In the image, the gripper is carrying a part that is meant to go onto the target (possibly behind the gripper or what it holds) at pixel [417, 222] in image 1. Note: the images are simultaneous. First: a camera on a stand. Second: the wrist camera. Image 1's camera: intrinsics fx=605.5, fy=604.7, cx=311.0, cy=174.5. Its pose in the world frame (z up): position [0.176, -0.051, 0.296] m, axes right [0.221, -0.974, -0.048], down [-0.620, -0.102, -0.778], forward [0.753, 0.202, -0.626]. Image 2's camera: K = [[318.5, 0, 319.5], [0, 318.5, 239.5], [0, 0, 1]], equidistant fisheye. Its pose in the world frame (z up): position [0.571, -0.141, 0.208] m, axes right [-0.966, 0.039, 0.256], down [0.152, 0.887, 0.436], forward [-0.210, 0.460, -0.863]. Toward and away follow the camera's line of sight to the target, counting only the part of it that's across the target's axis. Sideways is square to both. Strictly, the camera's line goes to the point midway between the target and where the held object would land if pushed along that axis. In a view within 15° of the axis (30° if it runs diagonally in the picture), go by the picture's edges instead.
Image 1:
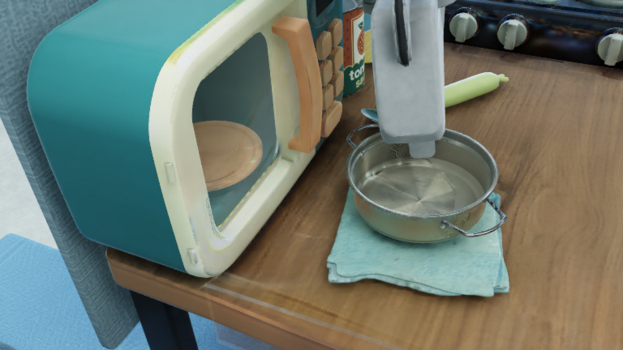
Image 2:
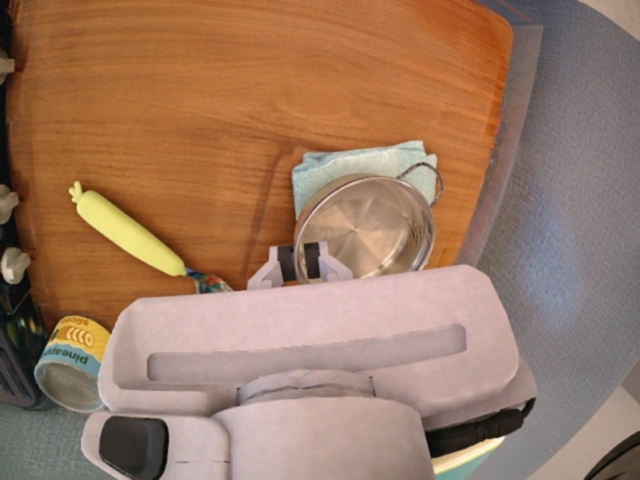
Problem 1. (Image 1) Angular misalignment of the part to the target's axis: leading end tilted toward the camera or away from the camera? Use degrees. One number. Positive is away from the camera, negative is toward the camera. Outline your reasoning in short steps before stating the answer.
If it were straight, the part would be seen about 49° from end-on
It's seen about 49° from end-on
Its back end leans 49 - 49 = 0°
Final answer: 0
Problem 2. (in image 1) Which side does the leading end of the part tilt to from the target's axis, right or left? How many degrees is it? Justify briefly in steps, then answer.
Leading end at [418, 201]
30 mm back along its center line: [420, 167]
If it were straight, that would be at [421, 167]
The difference has a component of 1.1 px left
At about 1.53 px/mm, that's 1.1 / 1.53 = 0.7 mm
Its back end leans asin(0.7 / 30) = 1° that way, so its leading end points right
Final answer: Right, 1°
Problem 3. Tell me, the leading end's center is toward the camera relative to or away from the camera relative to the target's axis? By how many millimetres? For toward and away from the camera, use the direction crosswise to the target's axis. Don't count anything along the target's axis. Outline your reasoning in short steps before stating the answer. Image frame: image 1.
Image 1: leading end at [418, 201], target at [417, 222]
Image 2: leading end at [353, 230], target at [371, 223]
Let g be the gap along the axis, d the offset away from image 1's camera, and s the offset to the right in image 1
s ≈ -0.4 mm
In image 1 it looks 15.1 mm out along the axis: 0.73 g + 0.68 d = 15.1
In image 2 it looks -5.4 mm out along the axis: 0.56 g - 0.54 d - 0.64 s = -5.4
Solving: g = 5.6 mm, d = 16.2 mm
Final answer: Away, 16.2 mm
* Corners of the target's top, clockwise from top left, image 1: [353, 165], [498, 180], [500, 296], [323, 272]
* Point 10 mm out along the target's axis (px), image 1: [418, 211]
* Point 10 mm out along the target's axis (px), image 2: [377, 229]
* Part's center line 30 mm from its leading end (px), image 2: [369, 250]
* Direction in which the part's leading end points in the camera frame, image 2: [-0.25, -0.46, 0.85]
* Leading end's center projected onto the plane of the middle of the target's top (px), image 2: [351, 227]
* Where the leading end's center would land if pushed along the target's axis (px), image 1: [418, 206]
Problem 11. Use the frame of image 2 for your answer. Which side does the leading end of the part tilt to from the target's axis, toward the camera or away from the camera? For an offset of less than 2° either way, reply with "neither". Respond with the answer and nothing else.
neither
